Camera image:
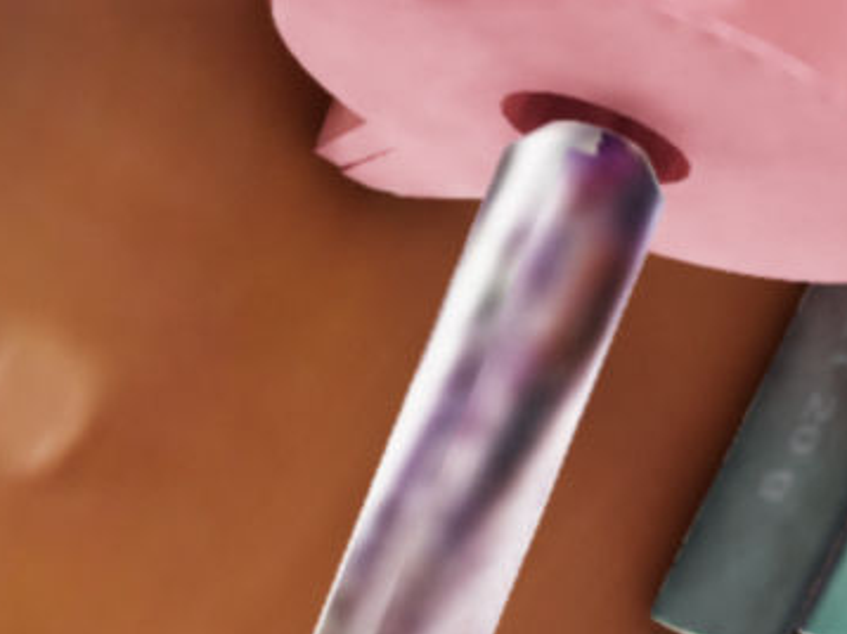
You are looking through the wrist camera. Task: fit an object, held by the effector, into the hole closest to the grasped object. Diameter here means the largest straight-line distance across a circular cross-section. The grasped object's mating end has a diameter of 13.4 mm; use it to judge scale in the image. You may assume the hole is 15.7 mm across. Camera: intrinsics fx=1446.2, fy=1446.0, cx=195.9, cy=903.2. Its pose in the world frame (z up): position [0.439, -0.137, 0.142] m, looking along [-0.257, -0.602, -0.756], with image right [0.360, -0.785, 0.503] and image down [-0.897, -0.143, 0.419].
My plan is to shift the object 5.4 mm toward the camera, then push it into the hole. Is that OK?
Not yet. That move goes the wrong way. Move the object 5.4 mm away from the camera. Then push it straight in.

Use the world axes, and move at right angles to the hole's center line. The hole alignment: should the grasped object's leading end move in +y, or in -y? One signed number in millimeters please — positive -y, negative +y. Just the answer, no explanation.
3.3

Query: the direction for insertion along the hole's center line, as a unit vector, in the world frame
[1.00, 0.00, 0.00]

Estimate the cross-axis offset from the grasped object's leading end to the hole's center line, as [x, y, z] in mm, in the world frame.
[0.0, -3.3, -4.2]

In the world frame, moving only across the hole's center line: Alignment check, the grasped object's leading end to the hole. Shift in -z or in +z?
-z

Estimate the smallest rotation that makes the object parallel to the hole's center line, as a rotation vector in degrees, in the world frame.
[0, -1, -1]
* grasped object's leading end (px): [596, 144]
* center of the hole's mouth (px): [594, 139]
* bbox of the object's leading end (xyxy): [528, 111, 666, 176]
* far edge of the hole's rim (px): [582, 167]
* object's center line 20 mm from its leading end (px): [492, 408]
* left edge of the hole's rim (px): [499, 103]
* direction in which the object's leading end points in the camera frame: [0.34, -0.91, -0.25]
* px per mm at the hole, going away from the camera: 4.0
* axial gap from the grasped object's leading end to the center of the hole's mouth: 1.8 mm
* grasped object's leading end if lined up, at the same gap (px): [584, 162]
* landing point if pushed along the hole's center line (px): [607, 120]
